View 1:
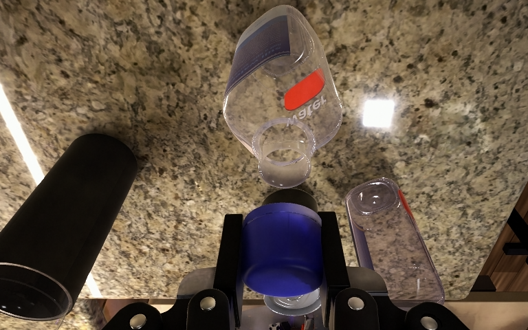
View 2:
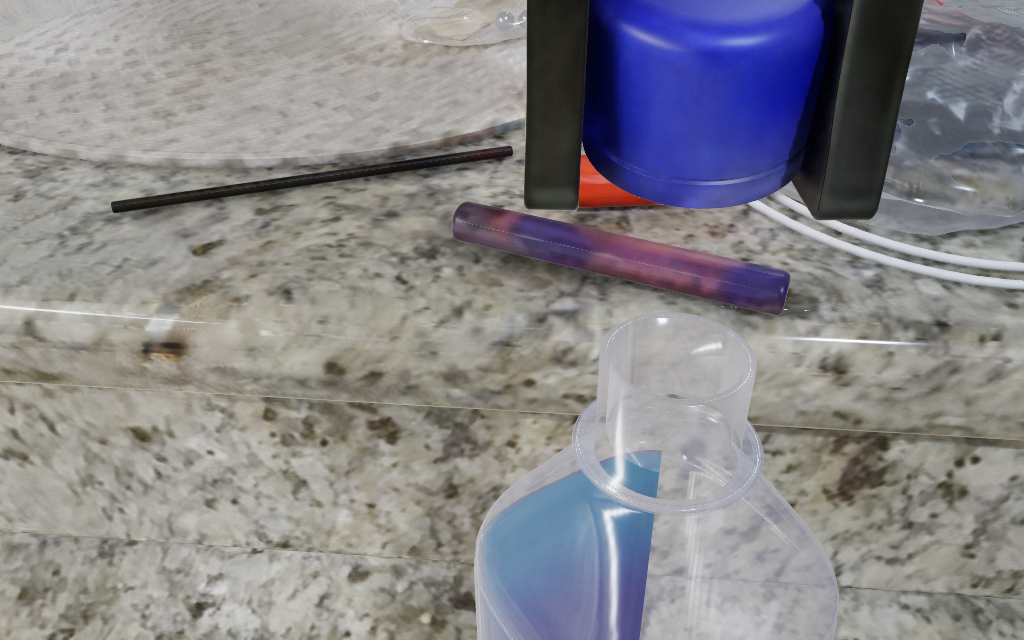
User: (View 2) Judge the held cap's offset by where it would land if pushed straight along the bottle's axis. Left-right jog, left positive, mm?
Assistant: -1.8 mm
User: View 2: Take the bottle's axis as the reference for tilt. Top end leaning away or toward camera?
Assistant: toward
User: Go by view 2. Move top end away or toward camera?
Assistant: away
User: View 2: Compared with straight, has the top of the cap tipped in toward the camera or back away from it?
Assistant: It has tipped 12 degrees in toward the camera.
